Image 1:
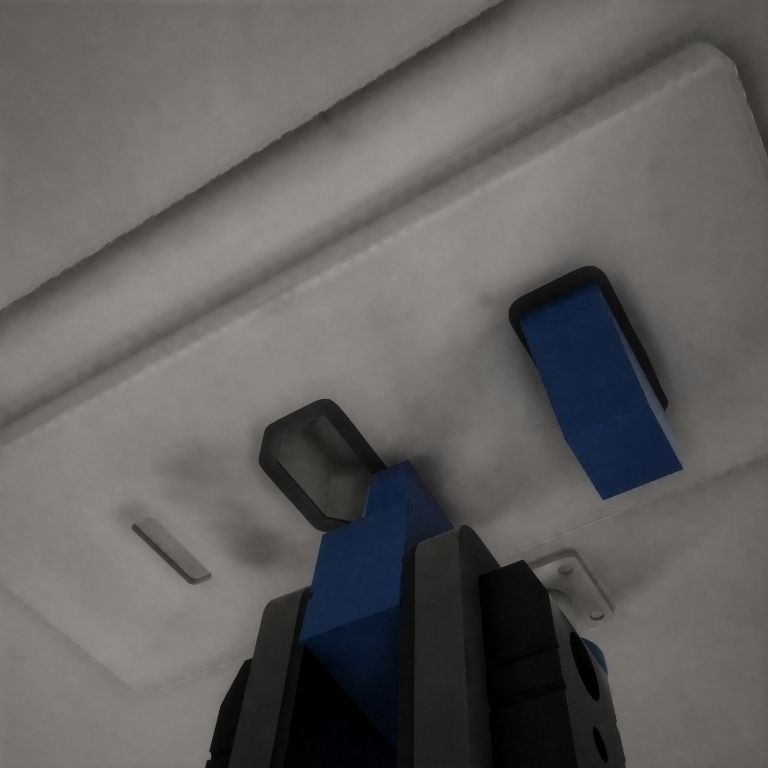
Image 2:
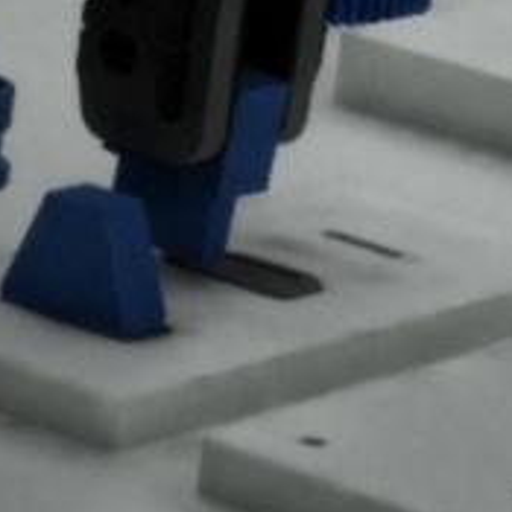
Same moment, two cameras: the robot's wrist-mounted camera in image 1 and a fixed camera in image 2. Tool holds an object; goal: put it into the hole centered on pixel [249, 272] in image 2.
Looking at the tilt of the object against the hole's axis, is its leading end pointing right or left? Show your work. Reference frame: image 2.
Leading end at (168, 242)
10 mm back along its center line: (182, 177)
If it were straight, that would be at (176, 175)
The difference has a component of 6.4 px right
At about 7.09 px/mm, that's 6.4 / 7.09 = 0.9 mm
Its tail end leans asin(0.9 / 10) = 5° that way, so its leading end points left
So: Left
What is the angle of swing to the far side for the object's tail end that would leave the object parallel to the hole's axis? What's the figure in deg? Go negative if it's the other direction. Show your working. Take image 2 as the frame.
If it were straight, the object would be seen about 74° from end-on
It's seen about 71° from end-on
Its tail end leans 74 - 71 = 3° to the near side, so its leading end points to the far side
So: 3
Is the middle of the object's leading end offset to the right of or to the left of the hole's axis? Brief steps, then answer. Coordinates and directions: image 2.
Leading end at (168, 242), hole at (249, 272)
Gap along the axis ≈ 3.1 mm
Pushed straight in, it lands at (166, 263)
Its miss has a component of 83.7 px left
Scale that way ≈ 7.05 px/mm
Offset = 83.7 / 7.05 = 11.9 mm
So: Left
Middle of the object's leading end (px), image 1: (415, 519)
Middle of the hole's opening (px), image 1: (332, 477)
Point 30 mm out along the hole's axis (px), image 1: (309, 672)
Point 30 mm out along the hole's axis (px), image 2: (274, 69)
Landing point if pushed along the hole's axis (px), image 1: (415, 503)
